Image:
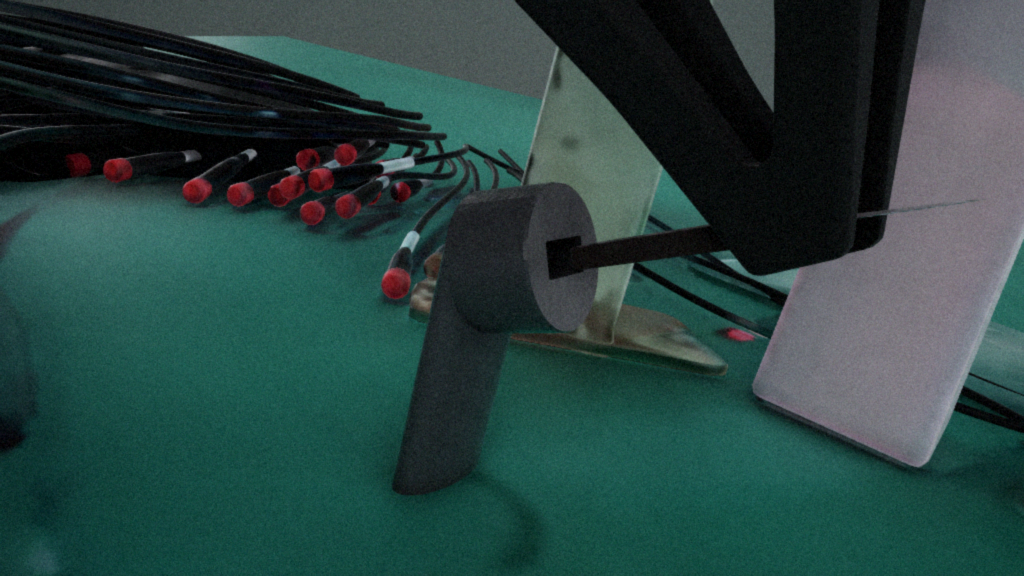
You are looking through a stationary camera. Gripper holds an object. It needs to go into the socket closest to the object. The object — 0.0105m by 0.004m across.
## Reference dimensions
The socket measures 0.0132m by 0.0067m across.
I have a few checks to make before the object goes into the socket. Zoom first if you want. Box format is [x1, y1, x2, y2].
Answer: [510, 150, 780, 420]
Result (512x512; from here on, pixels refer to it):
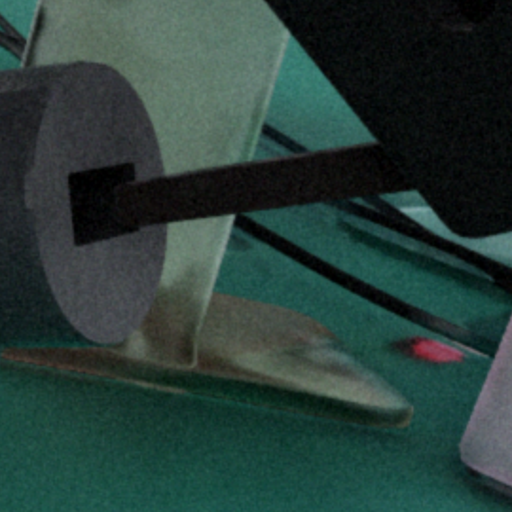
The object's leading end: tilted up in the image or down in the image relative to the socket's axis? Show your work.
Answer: Leading end at (144, 201)
20 mm back along its center line: (330, 173)
If it were straight, that would be at (351, 187)
The difference has a component of 15.2 px up in the image
At about 11.75 px/mm, that's 15.2 / 11.75 = 1.3 mm
Its rear end leans asin(1.3 / 20) = 4° that way, so its leading end points down in the image
Answer: Down
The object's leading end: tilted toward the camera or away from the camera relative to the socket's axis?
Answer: Away
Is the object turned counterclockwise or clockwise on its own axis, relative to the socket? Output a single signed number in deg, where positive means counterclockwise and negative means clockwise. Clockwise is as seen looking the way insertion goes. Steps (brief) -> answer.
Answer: Across its leading end, its midline runs from (140, 180) to (147, 221)
Matched to the socket, that would run from (140, 180) to (147, 222)
So it's rolled about 1° counterclockwise
Answer: +1
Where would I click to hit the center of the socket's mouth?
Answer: (105, 203)
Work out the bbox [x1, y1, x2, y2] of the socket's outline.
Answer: [67, 161, 140, 247]
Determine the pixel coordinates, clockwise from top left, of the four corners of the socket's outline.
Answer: (67, 173), (133, 161), (140, 230), (74, 247)
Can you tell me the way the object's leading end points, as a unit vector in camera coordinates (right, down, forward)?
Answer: [-0.73, 0.09, 0.68]
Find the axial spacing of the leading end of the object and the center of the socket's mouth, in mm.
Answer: 3.8 mm
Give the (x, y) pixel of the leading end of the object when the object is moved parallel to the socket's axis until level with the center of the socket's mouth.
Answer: (107, 203)
